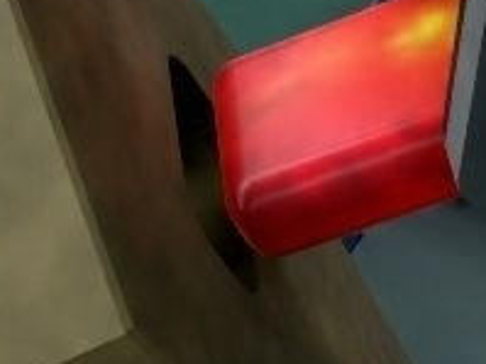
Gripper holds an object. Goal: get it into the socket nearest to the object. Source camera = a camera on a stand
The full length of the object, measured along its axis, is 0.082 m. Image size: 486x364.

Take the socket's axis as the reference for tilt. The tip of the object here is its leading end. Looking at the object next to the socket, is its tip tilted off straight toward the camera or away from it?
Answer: Its tip is tilted off toward the camera.
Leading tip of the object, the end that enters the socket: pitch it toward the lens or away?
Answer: Away
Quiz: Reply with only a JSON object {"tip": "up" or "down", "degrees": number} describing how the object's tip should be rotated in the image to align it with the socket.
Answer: {"tip": "down", "degrees": 6}
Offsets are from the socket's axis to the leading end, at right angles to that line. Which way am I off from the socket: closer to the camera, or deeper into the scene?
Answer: Closer to the camera.
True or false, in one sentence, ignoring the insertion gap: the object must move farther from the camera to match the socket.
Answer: True, it must move farther from the camera.
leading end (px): [224, 166]
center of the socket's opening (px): [212, 169]
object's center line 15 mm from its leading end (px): [357, 117]
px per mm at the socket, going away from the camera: 2.5
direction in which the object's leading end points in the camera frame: [-0.91, 0.30, 0.30]
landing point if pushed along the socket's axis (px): [207, 175]
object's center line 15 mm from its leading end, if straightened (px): [349, 103]
